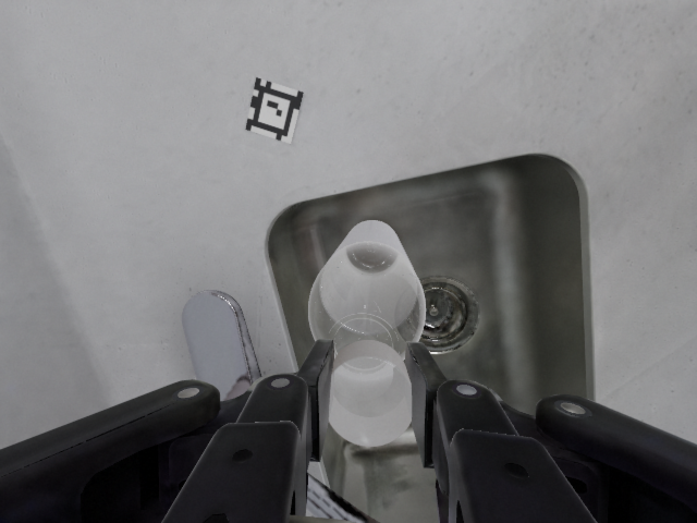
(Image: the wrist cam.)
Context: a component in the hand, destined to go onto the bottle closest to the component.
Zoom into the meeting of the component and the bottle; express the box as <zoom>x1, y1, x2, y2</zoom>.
<zoom>280, 250, 450, 420</zoom>
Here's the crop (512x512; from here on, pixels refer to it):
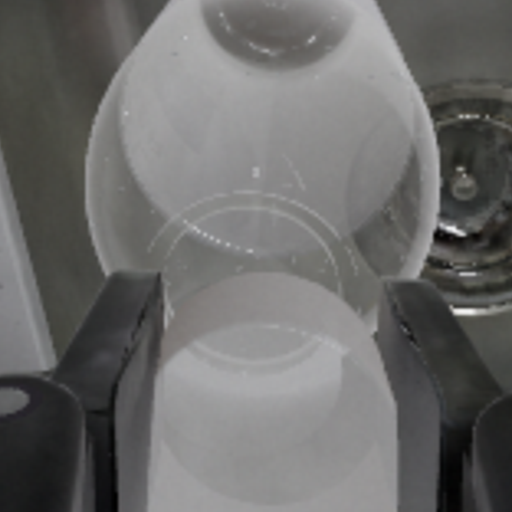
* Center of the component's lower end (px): (267, 389)
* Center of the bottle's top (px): (248, 300)
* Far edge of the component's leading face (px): (259, 504)
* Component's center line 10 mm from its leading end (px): (267, 426)
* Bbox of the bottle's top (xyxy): [139, 196, 361, 398]
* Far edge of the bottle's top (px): (242, 398)
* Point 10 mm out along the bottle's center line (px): (245, 338)
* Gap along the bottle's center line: 21.0 mm
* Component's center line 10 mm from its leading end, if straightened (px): (264, 442)
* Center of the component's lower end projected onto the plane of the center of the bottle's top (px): (270, 302)
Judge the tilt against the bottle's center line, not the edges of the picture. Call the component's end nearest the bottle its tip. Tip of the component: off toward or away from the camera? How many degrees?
Away, 12°
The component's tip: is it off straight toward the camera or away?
Away, by 12°.
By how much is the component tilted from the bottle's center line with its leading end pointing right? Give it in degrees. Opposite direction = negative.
-1
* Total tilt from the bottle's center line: 12°
